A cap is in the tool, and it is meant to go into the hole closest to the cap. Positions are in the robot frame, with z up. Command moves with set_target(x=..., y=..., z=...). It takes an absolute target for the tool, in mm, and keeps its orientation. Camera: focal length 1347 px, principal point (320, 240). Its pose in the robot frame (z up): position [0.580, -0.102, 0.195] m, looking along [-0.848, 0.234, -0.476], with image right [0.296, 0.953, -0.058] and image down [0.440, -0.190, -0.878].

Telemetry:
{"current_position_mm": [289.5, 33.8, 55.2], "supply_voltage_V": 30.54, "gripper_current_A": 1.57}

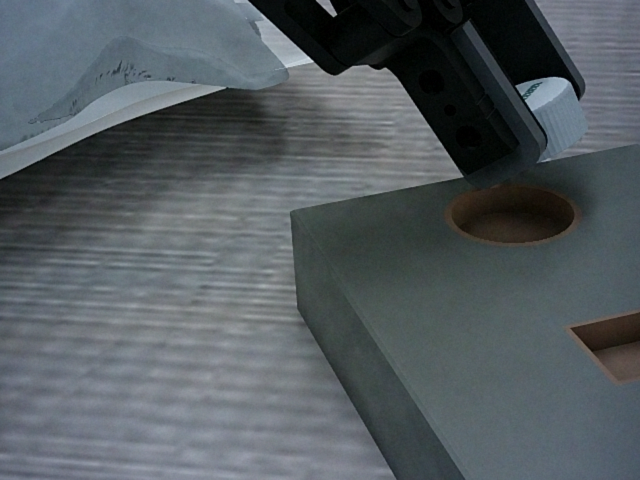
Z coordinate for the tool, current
55.2
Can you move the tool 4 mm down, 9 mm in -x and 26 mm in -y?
set_target(x=280.5, y=7.8, z=51.2)
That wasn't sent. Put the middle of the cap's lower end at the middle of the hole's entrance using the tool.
set_target(x=292.8, y=27.4, z=38.7)
